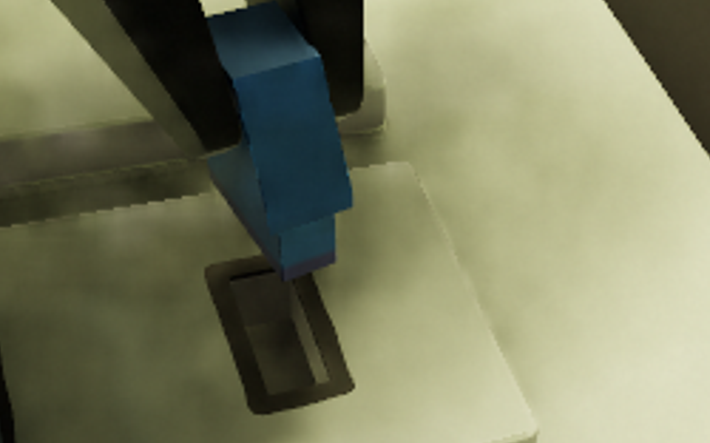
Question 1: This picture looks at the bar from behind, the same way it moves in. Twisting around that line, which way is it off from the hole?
Counterclockwise.
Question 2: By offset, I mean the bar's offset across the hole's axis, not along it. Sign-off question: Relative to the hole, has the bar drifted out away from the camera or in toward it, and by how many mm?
Out away from the camera, 6 mm
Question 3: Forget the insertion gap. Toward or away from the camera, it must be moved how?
Toward the camera
